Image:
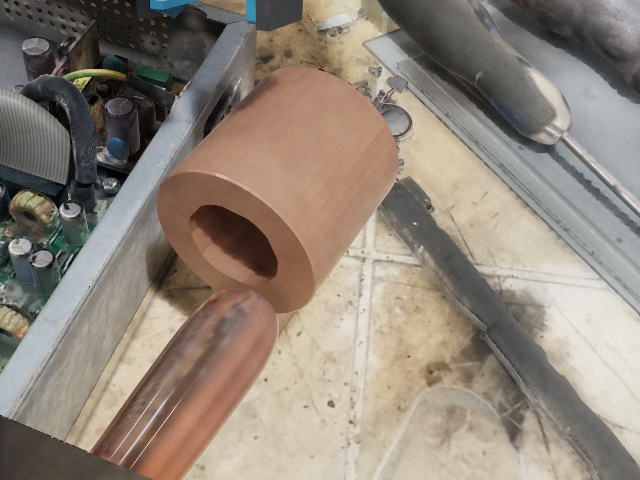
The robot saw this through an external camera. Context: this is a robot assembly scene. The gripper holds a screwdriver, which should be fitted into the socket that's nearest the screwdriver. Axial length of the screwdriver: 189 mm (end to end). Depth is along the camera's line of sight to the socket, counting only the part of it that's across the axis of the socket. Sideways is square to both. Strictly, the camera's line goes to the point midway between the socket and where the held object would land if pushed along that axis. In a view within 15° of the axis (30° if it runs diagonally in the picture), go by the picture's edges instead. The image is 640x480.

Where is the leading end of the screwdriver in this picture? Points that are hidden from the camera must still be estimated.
(257, 303)
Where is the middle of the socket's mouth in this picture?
(232, 246)
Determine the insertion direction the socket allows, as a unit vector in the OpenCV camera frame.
[0.49, -0.65, 0.59]
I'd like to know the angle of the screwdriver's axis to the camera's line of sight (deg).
61°
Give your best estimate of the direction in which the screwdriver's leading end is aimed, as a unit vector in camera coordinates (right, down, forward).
[0.48, -0.66, 0.58]
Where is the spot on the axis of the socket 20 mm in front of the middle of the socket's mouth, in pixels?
(189, 298)
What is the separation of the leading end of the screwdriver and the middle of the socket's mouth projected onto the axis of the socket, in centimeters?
0.60 cm
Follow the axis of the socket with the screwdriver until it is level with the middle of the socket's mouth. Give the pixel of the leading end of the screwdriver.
(268, 288)
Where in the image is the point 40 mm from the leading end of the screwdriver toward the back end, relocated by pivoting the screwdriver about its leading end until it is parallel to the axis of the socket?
(168, 419)
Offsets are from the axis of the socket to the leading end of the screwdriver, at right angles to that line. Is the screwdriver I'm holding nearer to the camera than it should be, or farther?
It's farther than it should be.
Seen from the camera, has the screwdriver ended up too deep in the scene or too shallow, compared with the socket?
Too deep
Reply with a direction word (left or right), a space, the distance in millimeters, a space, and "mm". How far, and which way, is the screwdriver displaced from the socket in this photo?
right 14.6 mm
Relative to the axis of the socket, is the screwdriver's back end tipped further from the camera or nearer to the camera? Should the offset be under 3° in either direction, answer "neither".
neither
